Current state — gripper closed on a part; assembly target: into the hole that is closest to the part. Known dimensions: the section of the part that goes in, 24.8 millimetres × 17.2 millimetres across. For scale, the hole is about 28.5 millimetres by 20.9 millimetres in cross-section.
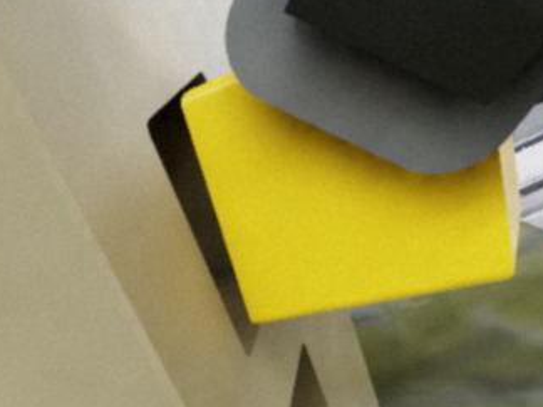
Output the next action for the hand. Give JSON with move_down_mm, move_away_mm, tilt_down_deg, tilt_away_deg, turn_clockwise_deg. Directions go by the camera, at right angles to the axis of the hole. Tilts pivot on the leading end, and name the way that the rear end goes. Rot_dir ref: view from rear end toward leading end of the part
{"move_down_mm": 1.2, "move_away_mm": 1.2, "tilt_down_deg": -1, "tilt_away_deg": -1, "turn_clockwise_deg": -8}
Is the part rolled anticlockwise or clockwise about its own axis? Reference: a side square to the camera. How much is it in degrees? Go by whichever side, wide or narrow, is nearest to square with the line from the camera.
Anticlockwise, 12°
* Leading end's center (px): x=238, y=196
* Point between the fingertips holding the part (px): x=384, y=11
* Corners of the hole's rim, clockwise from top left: x=144, y=123, x=202, y=69, x=277, y=269, x=248, y=361
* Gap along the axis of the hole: 2 mm
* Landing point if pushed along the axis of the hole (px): x=218, y=202
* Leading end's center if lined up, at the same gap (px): x=244, y=206
